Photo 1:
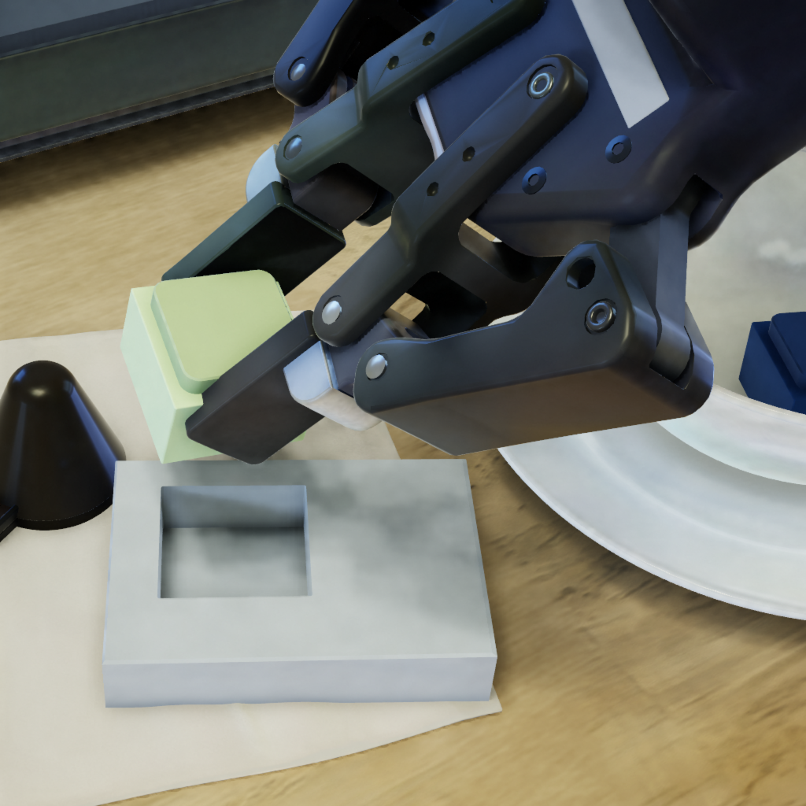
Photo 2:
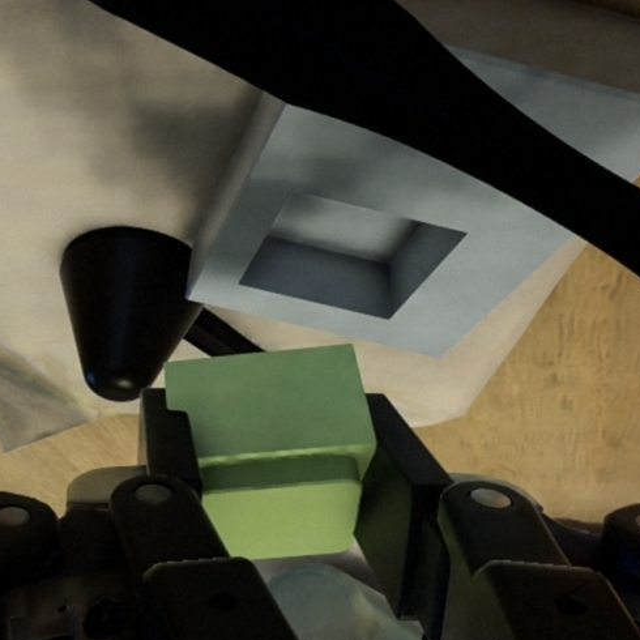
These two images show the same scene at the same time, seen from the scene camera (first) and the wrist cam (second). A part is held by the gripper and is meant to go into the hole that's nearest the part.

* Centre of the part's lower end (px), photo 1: (211, 393)
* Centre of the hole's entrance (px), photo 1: (234, 539)
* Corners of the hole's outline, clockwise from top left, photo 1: (161, 486), (306, 485), (312, 596), (156, 598)
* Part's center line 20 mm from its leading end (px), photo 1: (226, 334)
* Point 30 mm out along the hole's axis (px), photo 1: (235, 444)
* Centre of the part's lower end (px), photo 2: (258, 403)
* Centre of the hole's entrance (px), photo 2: (344, 260)
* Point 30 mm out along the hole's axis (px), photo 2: (340, 397)
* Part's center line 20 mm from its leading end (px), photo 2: (273, 503)
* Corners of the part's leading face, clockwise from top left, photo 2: (163, 361), (353, 342), (341, 440), (177, 454)
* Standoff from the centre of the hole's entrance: 32.2 mm
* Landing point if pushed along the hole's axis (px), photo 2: (270, 258)
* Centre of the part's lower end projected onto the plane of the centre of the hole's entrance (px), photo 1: (212, 495)
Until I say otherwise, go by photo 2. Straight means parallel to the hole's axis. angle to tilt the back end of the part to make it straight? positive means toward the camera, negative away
-6°
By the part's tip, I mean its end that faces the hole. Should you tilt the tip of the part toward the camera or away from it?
toward
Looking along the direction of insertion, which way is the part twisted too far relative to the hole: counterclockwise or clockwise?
counterclockwise
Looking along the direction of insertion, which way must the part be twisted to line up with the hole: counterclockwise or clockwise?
clockwise
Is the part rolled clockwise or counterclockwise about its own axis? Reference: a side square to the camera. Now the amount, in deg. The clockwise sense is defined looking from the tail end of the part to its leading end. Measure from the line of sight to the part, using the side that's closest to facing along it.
Clockwise, 4°
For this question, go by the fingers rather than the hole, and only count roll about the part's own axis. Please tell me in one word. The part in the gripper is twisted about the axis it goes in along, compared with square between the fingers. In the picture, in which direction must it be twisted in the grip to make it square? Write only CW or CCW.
CW
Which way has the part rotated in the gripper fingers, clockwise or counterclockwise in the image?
Counterclockwise
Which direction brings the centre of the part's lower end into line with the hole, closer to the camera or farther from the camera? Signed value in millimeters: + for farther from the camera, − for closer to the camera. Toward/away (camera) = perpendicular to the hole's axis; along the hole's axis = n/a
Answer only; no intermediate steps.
-0.5
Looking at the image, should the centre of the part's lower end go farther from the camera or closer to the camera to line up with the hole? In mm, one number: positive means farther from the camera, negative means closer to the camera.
-0.5
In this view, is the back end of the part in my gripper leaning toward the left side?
No
